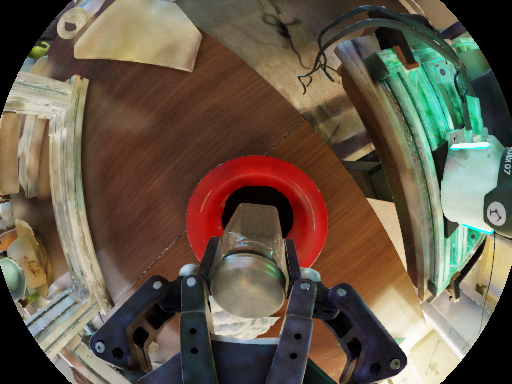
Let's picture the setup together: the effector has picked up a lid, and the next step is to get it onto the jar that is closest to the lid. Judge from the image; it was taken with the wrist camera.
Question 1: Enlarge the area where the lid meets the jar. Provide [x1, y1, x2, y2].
[190, 200, 330, 340]
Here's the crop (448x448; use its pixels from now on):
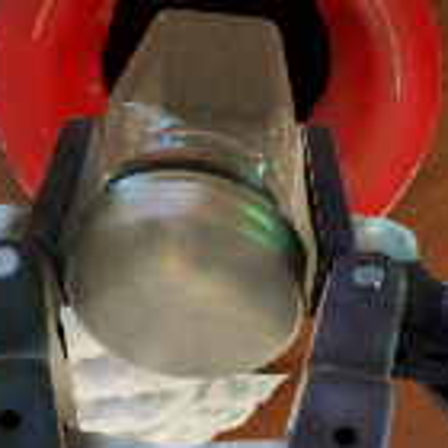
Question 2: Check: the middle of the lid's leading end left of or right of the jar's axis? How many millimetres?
Right, 1 mm
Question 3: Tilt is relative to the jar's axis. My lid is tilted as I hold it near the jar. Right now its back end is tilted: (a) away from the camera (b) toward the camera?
a
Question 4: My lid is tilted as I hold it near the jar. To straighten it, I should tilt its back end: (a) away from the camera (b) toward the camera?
b
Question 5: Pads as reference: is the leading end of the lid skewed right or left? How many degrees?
Right, 1°
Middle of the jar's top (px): [189, 252]
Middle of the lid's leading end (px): [190, 266]
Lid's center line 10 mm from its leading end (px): [187, 302]
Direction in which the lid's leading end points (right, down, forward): [0.04, -0.26, 0.97]
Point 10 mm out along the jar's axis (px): [186, 282]
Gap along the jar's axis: 4 mm
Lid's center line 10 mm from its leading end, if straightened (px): [187, 298]
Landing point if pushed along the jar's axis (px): [192, 253]
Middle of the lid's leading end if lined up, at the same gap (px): [188, 264]
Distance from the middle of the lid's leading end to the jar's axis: 1 mm
